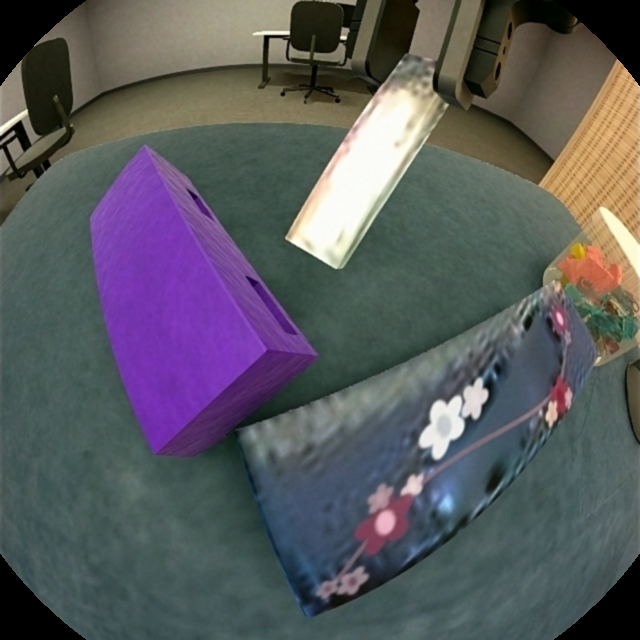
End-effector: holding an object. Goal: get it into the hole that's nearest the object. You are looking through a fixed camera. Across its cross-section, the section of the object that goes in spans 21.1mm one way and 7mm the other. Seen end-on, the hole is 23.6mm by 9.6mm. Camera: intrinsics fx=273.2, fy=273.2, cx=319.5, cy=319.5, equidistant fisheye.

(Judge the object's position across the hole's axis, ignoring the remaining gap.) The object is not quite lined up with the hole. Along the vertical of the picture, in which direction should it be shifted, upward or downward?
Downward
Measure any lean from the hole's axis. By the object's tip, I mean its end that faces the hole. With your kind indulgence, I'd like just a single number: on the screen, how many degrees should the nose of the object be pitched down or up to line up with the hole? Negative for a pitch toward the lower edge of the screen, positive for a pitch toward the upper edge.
+18°
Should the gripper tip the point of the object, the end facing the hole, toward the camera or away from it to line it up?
Toward the camera
